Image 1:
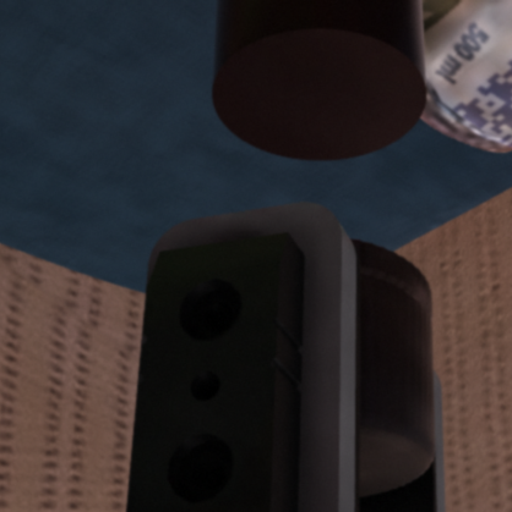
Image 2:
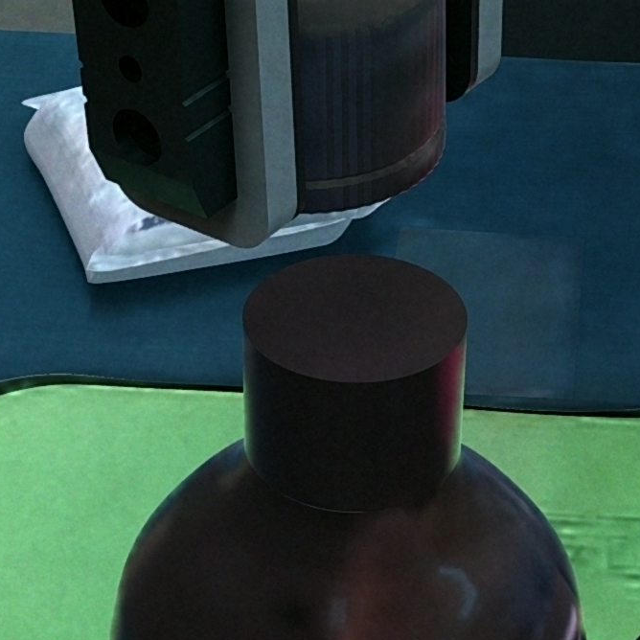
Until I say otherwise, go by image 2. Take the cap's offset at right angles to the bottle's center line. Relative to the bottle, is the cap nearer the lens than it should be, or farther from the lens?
Nearer
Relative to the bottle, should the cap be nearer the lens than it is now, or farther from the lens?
Farther
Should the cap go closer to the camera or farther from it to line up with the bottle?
Farther
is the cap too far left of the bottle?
yes
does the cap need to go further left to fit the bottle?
no
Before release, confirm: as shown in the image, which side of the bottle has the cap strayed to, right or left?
Left
